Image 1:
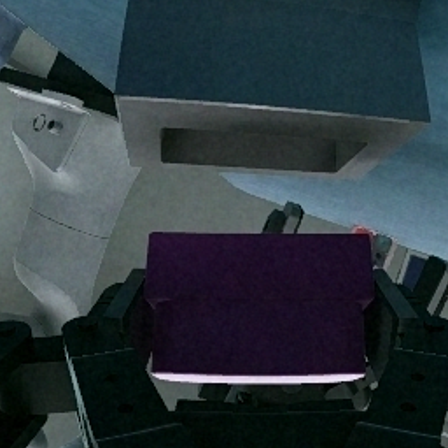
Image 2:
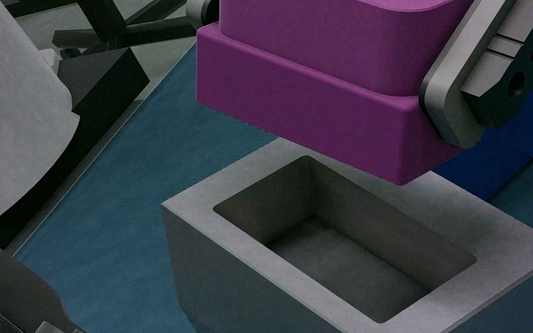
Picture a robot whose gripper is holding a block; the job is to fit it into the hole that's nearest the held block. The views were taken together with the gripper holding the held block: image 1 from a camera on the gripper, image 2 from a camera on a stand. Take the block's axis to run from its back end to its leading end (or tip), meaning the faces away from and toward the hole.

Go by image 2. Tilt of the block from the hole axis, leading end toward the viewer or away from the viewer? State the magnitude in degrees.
Toward, 8°
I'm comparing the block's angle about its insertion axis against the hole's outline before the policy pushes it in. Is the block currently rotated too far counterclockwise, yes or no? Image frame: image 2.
Yes.
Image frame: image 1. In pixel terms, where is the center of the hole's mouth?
(259, 152)
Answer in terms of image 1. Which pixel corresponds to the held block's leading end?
(258, 251)
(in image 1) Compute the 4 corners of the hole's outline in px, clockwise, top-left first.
(160, 127), (369, 142), (335, 173), (160, 162)
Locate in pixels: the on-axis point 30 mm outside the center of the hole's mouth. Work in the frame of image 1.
(258, 244)
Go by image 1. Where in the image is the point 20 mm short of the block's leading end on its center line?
(258, 316)
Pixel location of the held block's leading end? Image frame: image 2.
(334, 121)
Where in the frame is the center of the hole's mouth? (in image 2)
(340, 233)
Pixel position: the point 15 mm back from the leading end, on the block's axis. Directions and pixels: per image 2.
(338, 63)
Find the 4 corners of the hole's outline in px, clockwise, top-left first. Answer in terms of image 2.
(209, 208), (306, 153), (480, 259), (380, 325)
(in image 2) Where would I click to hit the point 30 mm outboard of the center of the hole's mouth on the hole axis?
(330, 133)
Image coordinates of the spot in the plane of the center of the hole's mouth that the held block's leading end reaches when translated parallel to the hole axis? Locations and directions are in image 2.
(344, 229)
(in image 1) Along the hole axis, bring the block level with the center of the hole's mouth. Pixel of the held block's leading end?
(259, 151)
